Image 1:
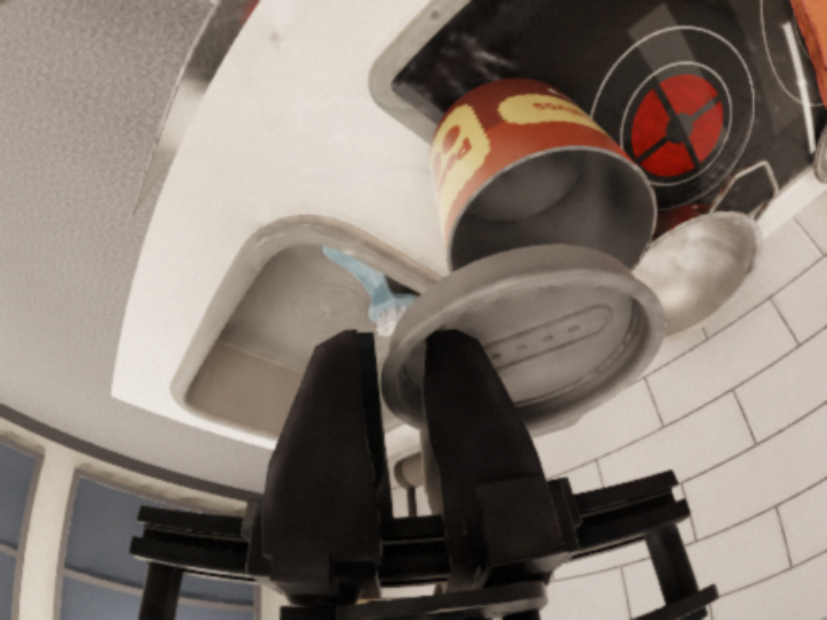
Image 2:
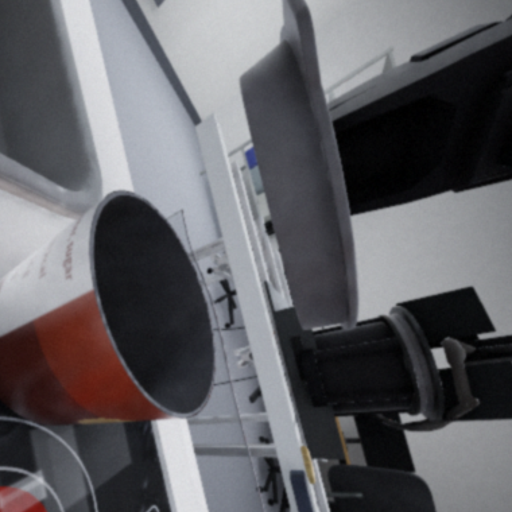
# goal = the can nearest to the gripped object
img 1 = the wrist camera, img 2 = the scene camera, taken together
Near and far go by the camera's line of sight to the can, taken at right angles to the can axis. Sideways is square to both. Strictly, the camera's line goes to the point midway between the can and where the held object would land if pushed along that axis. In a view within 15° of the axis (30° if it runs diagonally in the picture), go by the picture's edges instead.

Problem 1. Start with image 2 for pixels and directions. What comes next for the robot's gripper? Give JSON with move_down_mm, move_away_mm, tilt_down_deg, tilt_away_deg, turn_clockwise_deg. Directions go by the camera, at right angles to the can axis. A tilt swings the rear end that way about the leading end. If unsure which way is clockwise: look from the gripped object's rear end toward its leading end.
{"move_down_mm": 10.9, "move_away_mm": -15.2, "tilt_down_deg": -1, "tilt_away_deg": 0, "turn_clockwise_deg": 0}
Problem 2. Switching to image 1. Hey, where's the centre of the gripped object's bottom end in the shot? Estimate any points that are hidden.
[520, 343]
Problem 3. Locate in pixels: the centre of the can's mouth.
[558, 246]
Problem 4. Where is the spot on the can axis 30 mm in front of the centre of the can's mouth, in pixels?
[595, 330]
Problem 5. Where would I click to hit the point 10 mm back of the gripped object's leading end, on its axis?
[530, 379]
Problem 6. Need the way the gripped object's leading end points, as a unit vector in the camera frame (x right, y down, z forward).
[-0.08, -0.75, 0.65]
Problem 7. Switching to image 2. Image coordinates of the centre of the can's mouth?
[171, 304]
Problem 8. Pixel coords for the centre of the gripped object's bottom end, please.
[273, 219]
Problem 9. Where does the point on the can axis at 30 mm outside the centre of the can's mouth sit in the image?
[287, 262]
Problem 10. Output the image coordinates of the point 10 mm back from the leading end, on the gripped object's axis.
[318, 199]
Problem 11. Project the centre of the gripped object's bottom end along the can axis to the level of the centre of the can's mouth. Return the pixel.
[177, 263]
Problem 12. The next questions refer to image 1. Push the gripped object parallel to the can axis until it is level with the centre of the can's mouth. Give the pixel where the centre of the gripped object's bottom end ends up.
[495, 257]
